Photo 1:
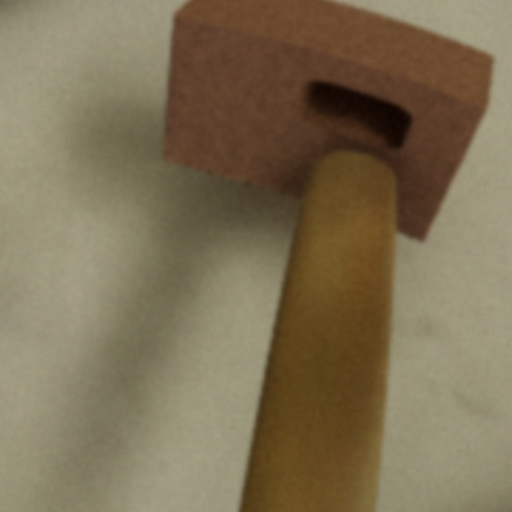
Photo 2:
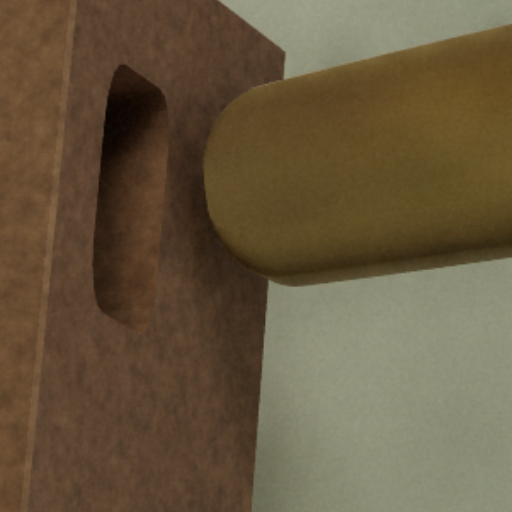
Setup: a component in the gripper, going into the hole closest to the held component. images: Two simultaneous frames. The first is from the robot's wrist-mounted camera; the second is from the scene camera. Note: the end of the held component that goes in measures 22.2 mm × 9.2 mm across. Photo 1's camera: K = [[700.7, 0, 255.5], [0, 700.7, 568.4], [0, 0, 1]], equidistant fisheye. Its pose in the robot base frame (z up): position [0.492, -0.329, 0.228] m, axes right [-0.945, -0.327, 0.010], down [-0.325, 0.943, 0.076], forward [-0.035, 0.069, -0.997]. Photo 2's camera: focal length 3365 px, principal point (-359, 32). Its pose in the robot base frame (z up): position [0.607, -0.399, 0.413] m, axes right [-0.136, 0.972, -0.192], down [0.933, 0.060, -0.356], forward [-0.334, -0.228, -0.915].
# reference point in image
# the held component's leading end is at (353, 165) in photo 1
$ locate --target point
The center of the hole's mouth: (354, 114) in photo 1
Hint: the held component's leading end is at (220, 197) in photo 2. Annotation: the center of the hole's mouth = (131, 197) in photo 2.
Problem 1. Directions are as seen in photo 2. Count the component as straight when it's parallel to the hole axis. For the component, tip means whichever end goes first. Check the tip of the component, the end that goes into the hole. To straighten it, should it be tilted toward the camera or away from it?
Away from it
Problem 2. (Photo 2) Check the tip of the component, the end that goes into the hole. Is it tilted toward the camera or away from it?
Toward the camera
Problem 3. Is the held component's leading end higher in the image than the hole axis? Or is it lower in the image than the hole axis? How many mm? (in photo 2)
0.6 mm lower
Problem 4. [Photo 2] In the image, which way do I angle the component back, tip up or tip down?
Tip up
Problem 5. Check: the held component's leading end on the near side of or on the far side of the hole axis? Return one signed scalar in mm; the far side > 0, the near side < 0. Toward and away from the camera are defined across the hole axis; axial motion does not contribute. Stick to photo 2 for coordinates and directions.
12.9
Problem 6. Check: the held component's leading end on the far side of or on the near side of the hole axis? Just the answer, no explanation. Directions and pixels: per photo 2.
far side
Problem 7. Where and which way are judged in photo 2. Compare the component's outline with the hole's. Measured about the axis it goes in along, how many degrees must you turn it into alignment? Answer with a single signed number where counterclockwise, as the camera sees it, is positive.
-7.6 degrees
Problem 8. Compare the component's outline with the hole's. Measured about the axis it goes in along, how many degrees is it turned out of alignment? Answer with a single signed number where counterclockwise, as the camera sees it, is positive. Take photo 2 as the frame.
+7.6 degrees
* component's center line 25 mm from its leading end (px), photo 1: (345, 234)
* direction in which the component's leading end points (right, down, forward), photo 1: [0.16, -0.95, 0.27]
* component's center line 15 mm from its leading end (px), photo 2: (357, 170)
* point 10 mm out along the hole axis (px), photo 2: (218, 191)
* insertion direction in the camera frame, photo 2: [-0.80, 0.10, 0.59]
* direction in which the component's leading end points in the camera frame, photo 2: [-0.86, 0.21, 0.47]
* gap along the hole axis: 3.6 mm
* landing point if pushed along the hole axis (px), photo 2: (190, 199)
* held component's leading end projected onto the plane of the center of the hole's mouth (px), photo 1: (356, 157)
